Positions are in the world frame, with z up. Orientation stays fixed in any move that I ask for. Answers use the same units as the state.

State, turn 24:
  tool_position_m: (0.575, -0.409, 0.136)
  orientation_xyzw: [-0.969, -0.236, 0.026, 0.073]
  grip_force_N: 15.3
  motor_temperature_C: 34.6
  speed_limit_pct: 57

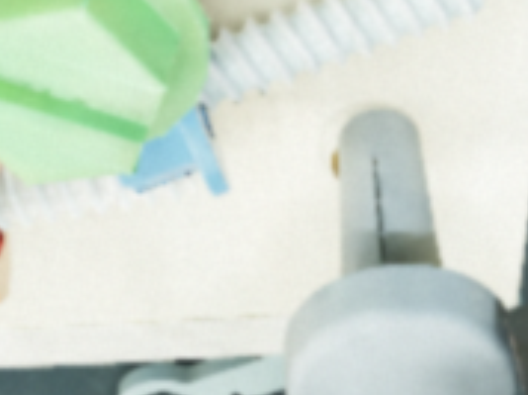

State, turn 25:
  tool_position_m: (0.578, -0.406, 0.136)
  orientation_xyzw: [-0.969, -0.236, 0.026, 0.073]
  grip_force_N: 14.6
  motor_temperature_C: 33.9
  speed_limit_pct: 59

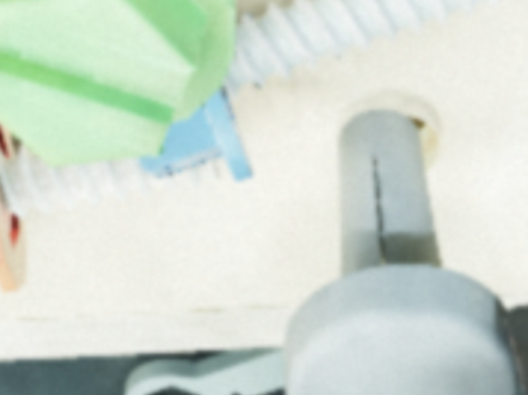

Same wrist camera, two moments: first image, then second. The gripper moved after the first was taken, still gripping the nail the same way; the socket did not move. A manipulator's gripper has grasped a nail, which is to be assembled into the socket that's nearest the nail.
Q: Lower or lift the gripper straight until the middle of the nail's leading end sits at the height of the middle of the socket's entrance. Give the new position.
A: (0.578, -0.406, 0.135)
